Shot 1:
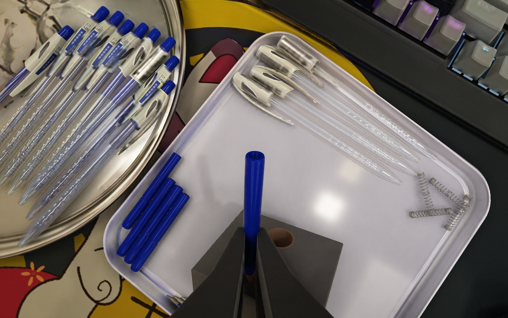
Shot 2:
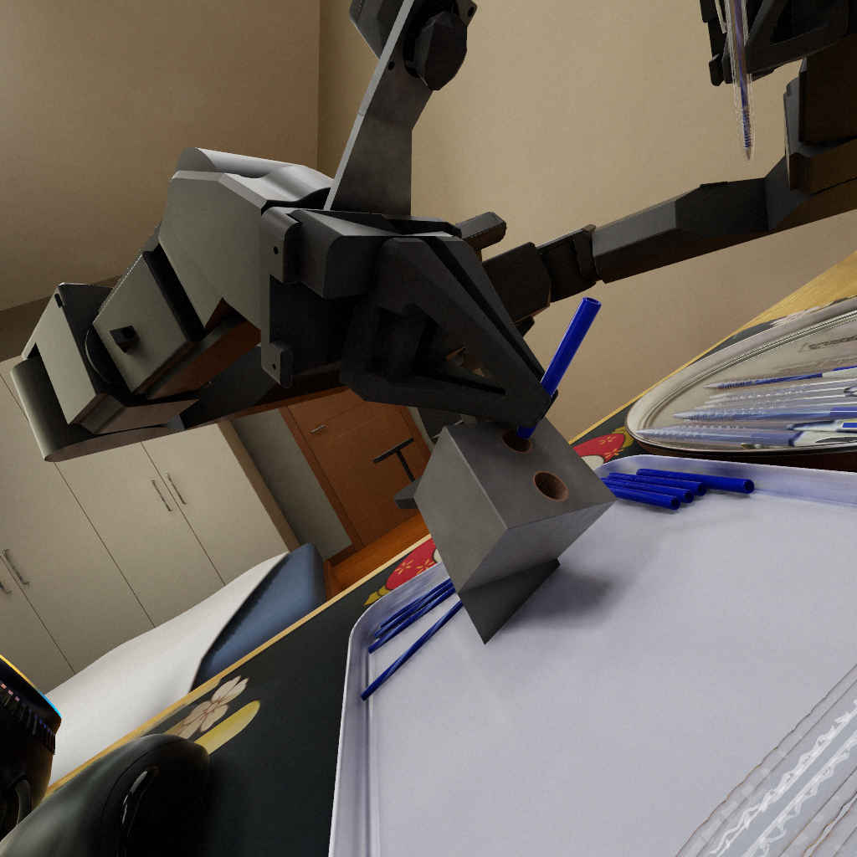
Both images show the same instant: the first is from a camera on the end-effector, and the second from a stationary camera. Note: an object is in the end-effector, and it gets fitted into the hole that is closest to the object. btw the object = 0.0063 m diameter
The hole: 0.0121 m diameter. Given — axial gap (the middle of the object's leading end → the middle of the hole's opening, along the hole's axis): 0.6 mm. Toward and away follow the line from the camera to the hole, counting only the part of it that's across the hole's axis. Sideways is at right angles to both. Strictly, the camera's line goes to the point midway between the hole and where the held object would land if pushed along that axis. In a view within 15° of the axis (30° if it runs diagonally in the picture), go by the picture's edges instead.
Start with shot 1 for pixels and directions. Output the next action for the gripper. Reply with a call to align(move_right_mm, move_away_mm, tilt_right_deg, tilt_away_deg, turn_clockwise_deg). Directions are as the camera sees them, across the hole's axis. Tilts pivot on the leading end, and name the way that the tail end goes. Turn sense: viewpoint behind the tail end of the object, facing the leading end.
align(4.4, 0.1, 0, 4, 0)
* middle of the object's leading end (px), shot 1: (249, 270)
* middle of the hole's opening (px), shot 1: (260, 272)
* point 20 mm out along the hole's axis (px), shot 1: (262, 236)
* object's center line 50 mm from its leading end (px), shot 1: (254, 171)
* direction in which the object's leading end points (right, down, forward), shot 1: [-0.04, 0.85, 0.53]
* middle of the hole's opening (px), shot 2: (516, 440)
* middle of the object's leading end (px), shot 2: (522, 435)
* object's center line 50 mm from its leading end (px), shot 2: (583, 318)
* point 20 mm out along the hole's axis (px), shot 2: (540, 402)
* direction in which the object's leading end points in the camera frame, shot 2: [-0.23, 0.76, 0.61]
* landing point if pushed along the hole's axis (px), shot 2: (521, 436)
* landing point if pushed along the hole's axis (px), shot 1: (249, 272)
